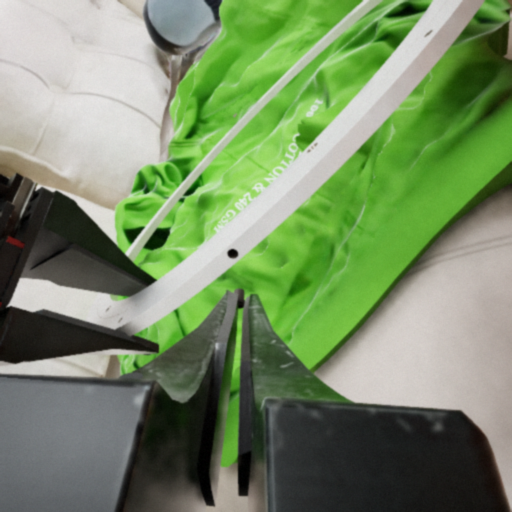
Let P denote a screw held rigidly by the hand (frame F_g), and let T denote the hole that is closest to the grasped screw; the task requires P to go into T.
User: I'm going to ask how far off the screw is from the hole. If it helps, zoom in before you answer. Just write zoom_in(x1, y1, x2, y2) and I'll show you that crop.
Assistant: zoom_in(200, 240, 300, 340)
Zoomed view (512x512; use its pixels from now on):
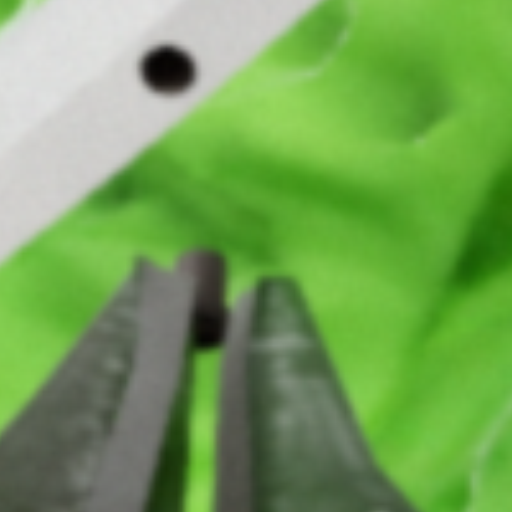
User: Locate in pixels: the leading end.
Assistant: [200, 267]
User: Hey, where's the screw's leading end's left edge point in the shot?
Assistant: [173, 264]
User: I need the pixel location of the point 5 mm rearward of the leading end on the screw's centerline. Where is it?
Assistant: [200, 313]
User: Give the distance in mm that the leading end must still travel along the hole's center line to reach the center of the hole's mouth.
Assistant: 9.1 mm
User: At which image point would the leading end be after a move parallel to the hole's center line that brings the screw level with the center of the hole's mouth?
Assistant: [209, 203]
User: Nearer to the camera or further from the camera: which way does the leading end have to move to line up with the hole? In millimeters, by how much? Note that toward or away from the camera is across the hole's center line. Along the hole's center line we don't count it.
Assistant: 11.6 mm nearer
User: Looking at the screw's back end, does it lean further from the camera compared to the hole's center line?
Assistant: Yes
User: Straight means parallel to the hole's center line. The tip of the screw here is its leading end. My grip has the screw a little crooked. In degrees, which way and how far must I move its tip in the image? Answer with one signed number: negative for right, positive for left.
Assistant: -5°
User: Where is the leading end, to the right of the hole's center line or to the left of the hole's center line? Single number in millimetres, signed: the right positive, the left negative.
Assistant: +4.9
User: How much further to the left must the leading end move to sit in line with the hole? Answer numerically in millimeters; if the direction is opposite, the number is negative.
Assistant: +4.9
